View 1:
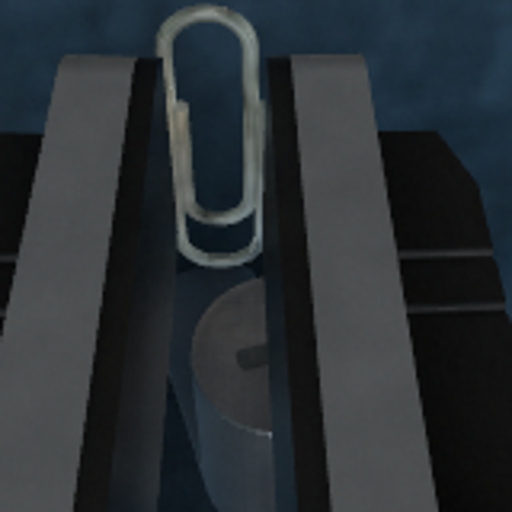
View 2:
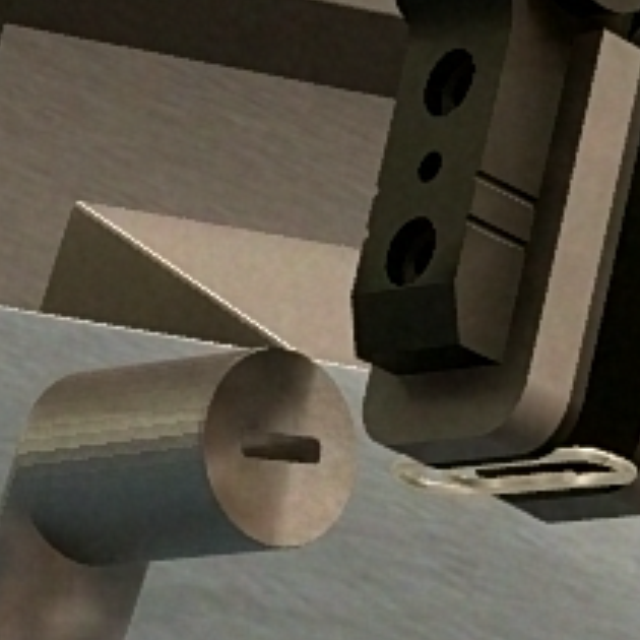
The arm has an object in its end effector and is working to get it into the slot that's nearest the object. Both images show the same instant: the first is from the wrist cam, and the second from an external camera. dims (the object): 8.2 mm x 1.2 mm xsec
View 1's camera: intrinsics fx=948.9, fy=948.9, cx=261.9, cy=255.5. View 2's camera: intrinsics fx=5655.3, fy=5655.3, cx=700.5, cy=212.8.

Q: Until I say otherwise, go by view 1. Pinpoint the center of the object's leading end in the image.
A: (221, 264)

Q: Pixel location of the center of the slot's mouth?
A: (283, 349)

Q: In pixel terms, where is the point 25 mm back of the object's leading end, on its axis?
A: (214, 48)

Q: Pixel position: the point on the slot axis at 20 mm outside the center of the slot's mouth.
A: (287, 223)

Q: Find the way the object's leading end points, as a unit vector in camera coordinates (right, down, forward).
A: [-0.01, 0.61, 0.79]

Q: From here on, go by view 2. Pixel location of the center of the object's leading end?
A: (406, 480)

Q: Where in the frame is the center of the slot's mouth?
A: (281, 447)

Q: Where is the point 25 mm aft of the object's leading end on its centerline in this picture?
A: (592, 463)

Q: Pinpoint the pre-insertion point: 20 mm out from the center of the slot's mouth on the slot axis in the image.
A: (426, 431)

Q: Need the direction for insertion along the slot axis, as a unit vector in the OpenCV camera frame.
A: [-0.70, 0.10, 0.71]

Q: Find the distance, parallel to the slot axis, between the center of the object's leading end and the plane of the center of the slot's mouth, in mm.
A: 11.7 mm

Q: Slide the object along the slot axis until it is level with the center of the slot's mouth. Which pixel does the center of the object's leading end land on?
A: (321, 489)

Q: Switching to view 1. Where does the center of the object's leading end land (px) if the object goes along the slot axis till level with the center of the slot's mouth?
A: (225, 333)

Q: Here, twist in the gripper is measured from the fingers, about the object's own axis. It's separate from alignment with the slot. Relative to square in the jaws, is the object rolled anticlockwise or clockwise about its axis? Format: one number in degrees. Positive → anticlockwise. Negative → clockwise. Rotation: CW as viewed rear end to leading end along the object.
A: +1.0

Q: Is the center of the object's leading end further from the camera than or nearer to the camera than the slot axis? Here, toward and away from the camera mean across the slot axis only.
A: Further

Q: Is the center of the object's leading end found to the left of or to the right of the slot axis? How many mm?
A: Left, 5.7 mm

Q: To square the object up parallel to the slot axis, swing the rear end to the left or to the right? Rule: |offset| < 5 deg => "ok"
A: ok

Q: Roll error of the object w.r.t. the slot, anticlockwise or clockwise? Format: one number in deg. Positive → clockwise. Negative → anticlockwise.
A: +14.9
